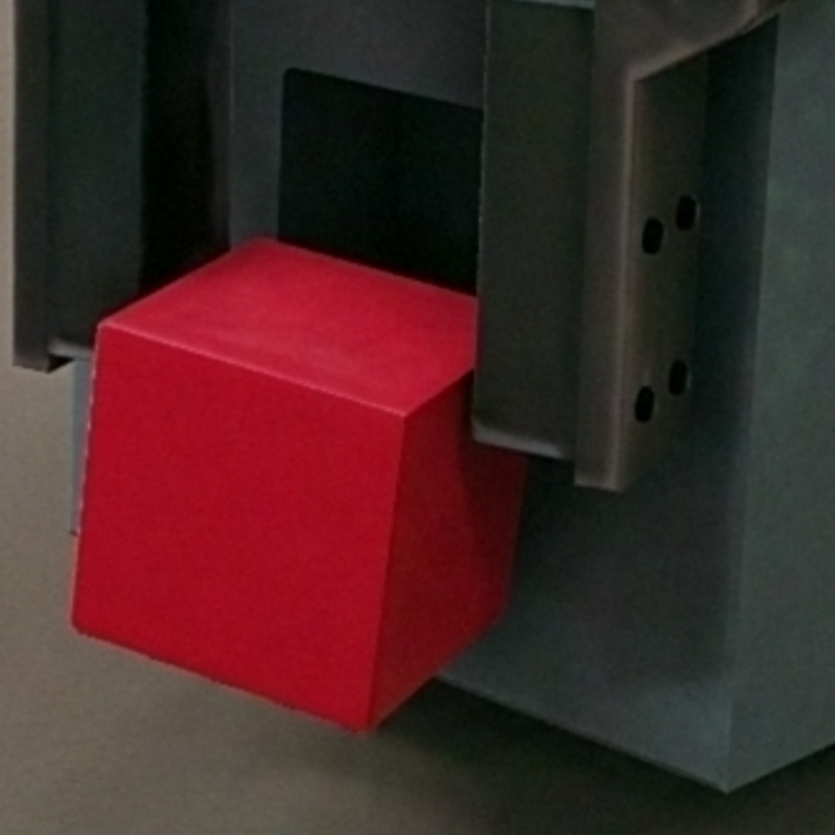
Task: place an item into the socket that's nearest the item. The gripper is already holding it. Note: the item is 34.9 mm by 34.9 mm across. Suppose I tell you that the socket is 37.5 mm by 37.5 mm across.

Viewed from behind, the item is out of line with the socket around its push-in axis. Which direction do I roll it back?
Counterclockwise

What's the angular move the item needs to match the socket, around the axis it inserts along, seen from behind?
6 degrees counterclockwise

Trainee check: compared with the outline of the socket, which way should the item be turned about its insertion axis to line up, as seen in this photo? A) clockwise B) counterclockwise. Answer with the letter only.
B

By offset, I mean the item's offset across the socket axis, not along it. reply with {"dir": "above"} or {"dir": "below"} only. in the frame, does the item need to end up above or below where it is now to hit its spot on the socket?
{"dir": "above"}

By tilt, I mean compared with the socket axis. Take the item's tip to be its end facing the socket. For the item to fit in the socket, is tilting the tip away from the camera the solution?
No

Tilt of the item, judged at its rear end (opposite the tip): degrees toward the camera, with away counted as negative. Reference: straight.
14°

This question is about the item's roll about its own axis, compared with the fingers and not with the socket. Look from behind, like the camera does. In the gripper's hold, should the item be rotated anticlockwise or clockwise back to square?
It should be rotated anticlockwise by 6 degrees.

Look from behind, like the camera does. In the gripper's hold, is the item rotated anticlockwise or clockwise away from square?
It's rotated clockwise by 6 degrees.

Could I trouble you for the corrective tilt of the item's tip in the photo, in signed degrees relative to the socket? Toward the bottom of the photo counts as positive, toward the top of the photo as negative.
+9°

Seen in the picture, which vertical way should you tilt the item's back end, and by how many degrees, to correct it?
Up, 9°

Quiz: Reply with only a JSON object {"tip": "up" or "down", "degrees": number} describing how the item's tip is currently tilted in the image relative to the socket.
{"tip": "up", "degrees": 9}
